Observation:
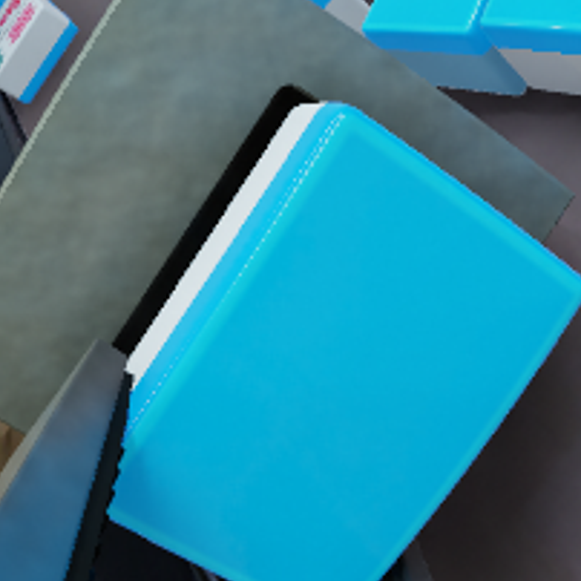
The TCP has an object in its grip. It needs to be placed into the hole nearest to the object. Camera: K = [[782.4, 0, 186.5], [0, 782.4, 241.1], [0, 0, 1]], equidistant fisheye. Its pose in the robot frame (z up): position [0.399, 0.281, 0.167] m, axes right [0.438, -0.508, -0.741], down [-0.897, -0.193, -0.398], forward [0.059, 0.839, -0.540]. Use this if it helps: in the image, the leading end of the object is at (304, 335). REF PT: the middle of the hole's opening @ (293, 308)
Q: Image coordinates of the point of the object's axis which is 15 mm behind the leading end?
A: (327, 371)
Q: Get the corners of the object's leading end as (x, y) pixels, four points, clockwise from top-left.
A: (298, 97), (511, 248), (304, 538), (88, 419)
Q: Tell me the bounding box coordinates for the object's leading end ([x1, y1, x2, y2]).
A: [88, 97, 511, 538]
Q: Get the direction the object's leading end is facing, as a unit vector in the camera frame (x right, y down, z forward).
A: [-0.03, -0.16, 0.99]
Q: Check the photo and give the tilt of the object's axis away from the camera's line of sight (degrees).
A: 19
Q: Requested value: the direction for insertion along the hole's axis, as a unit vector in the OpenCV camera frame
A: [0.03, -0.22, 0.97]
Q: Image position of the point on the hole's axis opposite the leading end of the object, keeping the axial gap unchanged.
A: (298, 325)
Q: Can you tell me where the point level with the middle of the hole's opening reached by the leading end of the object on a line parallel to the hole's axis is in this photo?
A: (299, 318)
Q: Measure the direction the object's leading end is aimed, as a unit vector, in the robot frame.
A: [0.19, 0.88, -0.45]
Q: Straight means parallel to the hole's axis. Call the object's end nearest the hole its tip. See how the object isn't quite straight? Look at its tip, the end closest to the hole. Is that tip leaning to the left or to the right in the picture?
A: Left
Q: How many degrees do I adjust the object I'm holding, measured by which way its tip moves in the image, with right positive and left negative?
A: 5°
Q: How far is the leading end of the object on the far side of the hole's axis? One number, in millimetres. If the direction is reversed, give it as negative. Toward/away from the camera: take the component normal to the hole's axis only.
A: +1.7
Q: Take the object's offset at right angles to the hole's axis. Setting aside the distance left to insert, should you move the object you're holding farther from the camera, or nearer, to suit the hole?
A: Nearer
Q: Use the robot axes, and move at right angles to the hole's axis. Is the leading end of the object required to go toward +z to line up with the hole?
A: yes
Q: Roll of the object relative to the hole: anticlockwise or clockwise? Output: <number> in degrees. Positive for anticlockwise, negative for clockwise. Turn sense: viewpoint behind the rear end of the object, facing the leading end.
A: 0
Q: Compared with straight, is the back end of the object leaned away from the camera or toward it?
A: Toward the camera
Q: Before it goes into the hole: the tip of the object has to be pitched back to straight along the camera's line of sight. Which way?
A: Toward the lens
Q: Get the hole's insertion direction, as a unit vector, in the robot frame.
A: [0.27, 0.85, -0.46]
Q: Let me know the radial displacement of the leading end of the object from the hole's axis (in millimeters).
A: 1.8
